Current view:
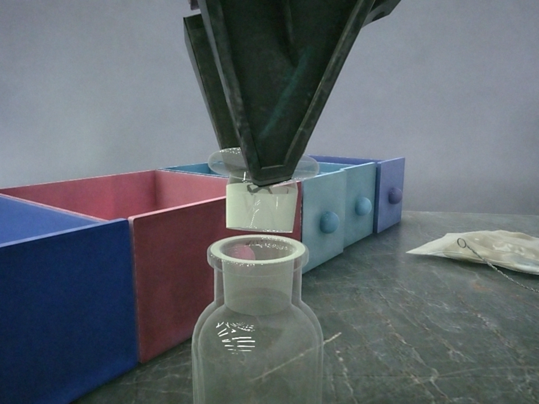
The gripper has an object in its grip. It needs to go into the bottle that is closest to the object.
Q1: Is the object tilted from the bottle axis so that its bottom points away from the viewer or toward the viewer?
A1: Toward
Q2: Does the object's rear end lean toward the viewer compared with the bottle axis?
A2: No
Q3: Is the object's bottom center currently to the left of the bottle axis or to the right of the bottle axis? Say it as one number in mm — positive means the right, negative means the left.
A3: 0
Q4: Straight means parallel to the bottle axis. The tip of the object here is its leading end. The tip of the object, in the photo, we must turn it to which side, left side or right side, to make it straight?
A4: right
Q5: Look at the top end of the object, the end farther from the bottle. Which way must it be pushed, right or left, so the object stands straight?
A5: Left
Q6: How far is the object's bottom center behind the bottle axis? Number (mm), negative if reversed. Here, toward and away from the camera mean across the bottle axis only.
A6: 2
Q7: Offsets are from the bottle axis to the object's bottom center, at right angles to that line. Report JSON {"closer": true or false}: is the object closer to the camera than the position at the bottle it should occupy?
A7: {"closer": false}
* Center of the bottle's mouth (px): (258,247)
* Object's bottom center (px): (259,230)
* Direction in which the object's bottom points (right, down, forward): [-0.06, 0.99, -0.11]
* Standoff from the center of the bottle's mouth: 6 mm
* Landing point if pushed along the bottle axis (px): (259,246)
